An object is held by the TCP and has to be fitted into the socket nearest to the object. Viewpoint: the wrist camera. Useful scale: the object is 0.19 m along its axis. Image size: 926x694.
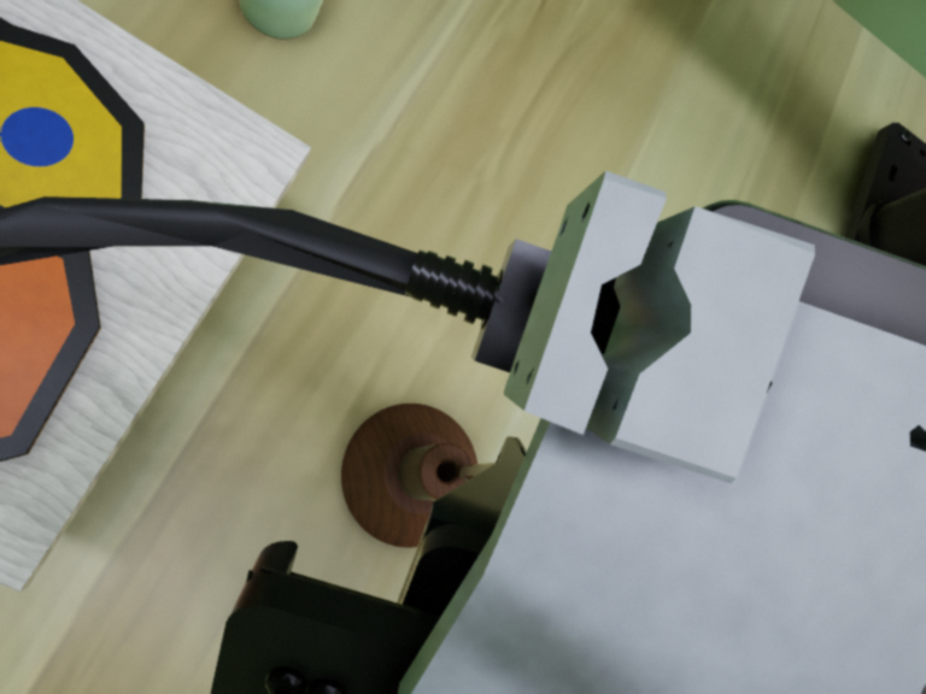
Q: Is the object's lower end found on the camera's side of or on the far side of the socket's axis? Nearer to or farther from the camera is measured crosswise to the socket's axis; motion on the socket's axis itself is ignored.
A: Far side
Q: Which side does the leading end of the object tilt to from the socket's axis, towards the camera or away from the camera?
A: Away
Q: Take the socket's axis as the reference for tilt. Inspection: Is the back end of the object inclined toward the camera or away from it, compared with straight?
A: The back end is inclined 13° toward the camera.
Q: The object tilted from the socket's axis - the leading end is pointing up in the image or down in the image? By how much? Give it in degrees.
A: 0°
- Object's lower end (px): [467, 473]
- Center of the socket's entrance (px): [447, 471]
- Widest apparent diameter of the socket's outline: 23 px
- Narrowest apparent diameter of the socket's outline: 22 px
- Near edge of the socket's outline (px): [436, 472]
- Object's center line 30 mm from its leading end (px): [476, 473]
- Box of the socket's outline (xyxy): [436, 460, 457, 483]
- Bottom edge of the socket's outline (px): [447, 483]
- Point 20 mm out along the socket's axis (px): [462, 470]
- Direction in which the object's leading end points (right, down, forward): [-0.12, 0.18, 0.98]
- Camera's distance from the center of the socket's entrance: 31.7 cm
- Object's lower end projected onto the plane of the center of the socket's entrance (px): [465, 473]
